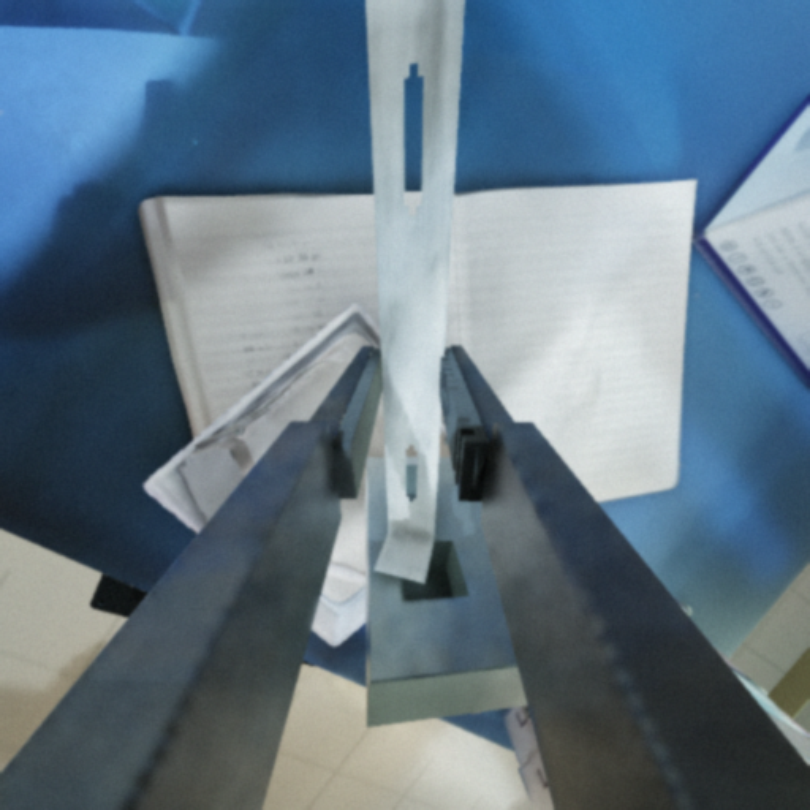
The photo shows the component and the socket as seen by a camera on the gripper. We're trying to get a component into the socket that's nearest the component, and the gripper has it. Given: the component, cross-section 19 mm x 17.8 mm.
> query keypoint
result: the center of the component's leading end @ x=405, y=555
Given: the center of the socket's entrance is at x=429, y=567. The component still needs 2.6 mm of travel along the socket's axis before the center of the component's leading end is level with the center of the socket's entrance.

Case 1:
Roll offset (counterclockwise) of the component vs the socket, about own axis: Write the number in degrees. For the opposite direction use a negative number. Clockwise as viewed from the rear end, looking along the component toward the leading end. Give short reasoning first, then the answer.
Across its leading end, its midline runs from x=382, y=549 to x=429, y=561
Matched to the socket, that would run from x=380, y=558 to x=429, y=552
So it's rolled about 22° clockwise
So: -22
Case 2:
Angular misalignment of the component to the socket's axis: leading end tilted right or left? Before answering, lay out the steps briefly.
Leading end at x=405, y=555
50 mm back along its center line: x=404, y=448
If it were straight, that would be at x=418, y=449
The difference has a component of 14.0 px left
At about 3.22 px/mm, that's 14.0 / 3.22 = 4.3 mm
Its rear end leans asin(4.3 / 50) = 5° that way, so its leading end points right
So: right
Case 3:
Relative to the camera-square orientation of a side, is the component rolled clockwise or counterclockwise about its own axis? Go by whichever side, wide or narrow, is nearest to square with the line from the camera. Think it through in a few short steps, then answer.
Across its leading end, its midline runs from x=382, y=549 to x=429, y=561
Square to the camera, that would run from x=380, y=555 to x=430, y=555
So it's rolled about 16° clockwise
So: clockwise
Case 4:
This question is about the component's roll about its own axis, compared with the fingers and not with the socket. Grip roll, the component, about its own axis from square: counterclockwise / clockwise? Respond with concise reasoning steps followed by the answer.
Across its leading end, its midline runs from x=382, y=549 to x=429, y=561
Square in the fingers, that would run from x=380, y=554 to x=430, y=555
So it's rolled about 14° clockwise
So: clockwise
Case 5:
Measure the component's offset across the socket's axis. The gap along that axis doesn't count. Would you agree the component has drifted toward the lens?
No
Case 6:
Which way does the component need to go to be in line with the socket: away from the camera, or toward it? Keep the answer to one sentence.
It needs to go toward the camera.
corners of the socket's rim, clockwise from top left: x=395, y=543, x=452, y=540, x=469, y=596, x=401, y=601
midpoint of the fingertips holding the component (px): x=411, y=365
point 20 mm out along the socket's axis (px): x=436, y=531
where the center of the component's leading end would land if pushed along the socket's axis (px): x=404, y=559
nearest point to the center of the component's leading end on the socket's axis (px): x=430, y=563
